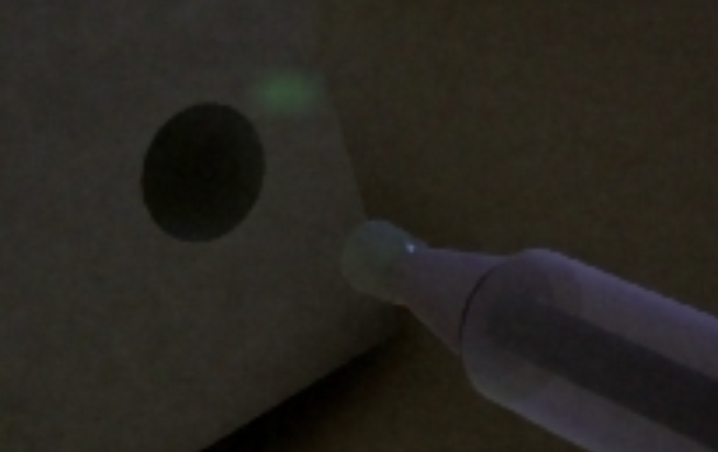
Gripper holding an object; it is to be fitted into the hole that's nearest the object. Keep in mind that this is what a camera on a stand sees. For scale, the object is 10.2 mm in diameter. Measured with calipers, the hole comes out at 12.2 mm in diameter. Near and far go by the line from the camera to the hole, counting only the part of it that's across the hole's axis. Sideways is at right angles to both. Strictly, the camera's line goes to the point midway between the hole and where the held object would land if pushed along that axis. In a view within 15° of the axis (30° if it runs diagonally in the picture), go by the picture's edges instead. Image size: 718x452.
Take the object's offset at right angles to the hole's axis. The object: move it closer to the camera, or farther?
Farther

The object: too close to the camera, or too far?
Too close

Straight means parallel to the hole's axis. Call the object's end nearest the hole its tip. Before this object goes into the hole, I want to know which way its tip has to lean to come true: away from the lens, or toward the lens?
Away from the lens

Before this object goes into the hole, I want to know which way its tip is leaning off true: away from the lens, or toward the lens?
Toward the lens
